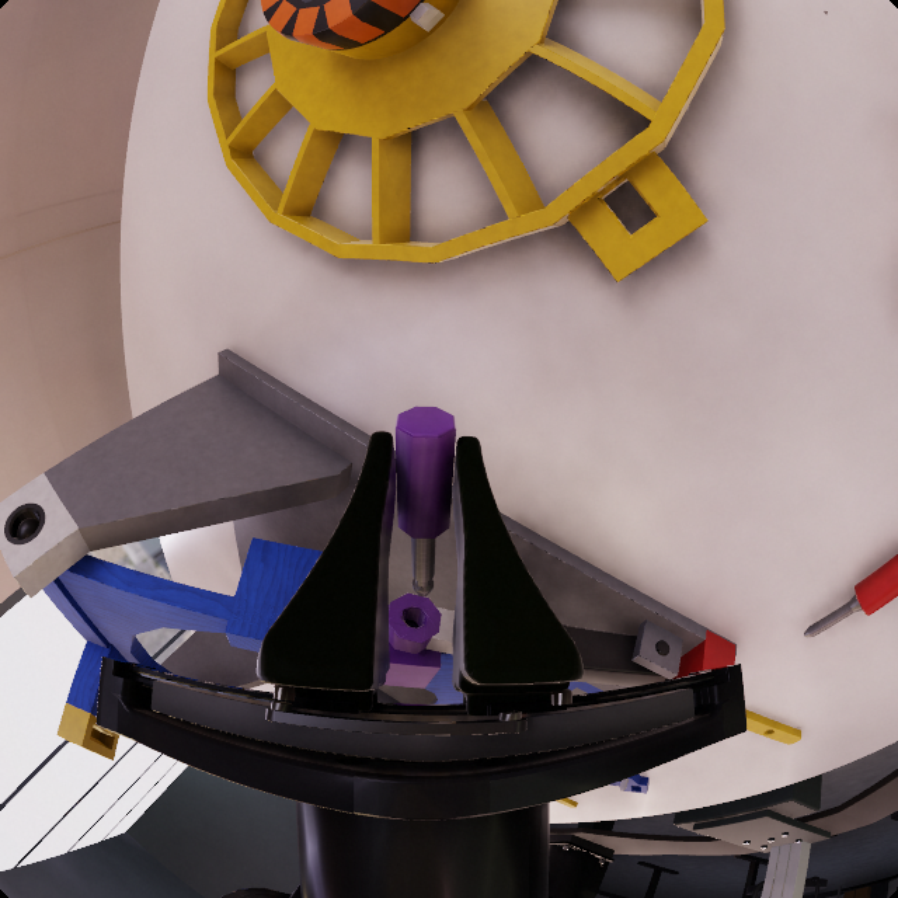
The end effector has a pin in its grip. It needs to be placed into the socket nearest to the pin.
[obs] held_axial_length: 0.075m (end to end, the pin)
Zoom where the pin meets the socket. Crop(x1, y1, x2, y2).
crop(350, 500, 500, 650)
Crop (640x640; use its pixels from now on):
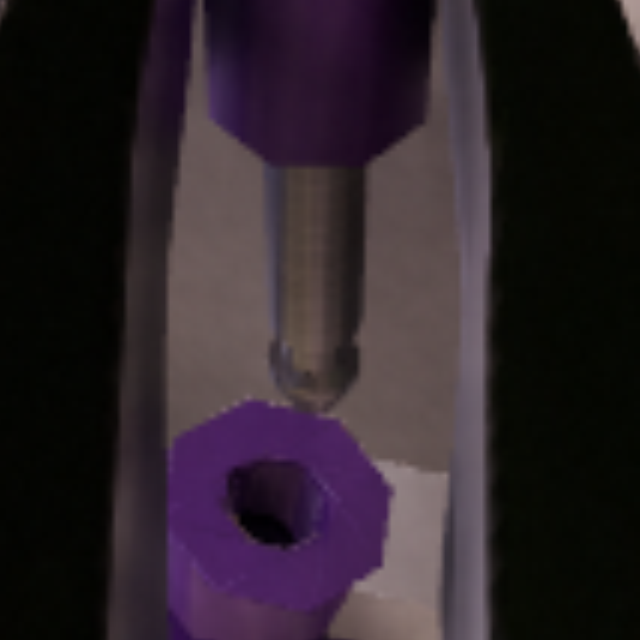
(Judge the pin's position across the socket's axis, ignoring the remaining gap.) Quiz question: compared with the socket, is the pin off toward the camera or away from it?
Away from it
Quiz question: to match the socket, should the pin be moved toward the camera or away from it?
Toward it
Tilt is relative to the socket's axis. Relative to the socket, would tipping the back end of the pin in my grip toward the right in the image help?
Yes
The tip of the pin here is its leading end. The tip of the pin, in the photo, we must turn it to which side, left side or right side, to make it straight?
left
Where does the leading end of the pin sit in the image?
(314,398)
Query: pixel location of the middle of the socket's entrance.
(278,503)
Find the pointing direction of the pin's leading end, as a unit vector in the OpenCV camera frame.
[-0.05, 0.83, 0.56]
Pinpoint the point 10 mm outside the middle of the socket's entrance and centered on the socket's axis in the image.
(300,453)
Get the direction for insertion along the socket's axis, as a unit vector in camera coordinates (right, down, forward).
[-0.26, 0.76, 0.60]
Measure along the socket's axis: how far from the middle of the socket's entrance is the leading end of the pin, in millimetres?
17.0 mm
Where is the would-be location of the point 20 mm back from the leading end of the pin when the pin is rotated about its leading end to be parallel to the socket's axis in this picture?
(367,272)
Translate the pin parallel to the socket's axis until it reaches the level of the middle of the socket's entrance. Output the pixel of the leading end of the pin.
(276,487)
